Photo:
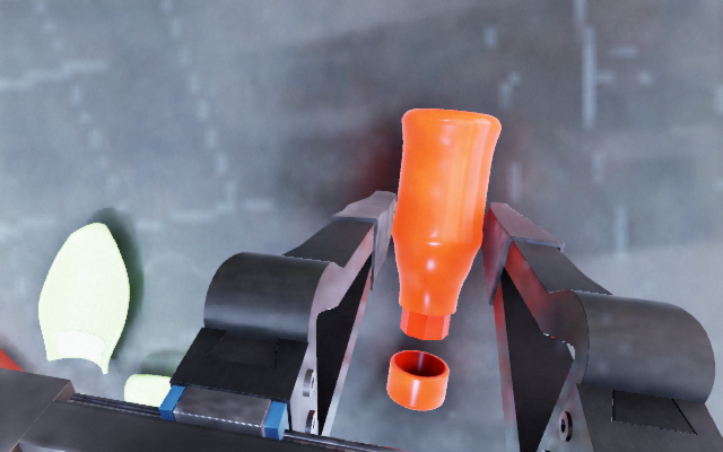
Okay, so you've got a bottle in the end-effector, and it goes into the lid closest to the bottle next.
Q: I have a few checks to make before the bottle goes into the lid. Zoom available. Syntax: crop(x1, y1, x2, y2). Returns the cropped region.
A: crop(300, 200, 550, 450)
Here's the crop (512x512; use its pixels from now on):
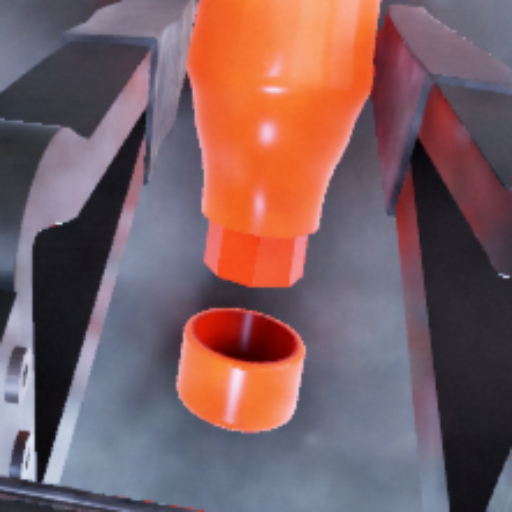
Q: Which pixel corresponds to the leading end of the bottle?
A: (252, 268)
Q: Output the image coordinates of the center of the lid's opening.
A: (244, 335)
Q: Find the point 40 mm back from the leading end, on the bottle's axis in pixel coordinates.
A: (284, 28)
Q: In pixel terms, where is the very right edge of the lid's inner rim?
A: (296, 345)
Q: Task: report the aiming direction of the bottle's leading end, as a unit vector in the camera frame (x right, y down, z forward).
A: [-0.10, 0.98, 0.17]
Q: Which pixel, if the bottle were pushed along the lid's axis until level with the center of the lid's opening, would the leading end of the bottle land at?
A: (241, 340)
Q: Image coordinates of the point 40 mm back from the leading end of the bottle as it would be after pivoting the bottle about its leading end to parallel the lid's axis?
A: (289, 30)
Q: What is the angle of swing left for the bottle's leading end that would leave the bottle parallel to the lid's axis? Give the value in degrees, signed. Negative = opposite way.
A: 1
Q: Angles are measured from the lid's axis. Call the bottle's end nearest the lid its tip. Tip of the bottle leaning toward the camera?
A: Yes
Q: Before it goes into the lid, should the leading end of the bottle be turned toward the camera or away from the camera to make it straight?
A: away
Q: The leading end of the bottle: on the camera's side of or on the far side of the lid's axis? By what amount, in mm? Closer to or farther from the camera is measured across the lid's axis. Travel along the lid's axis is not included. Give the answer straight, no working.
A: camera's side, 2 mm
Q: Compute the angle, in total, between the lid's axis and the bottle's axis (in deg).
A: 2°
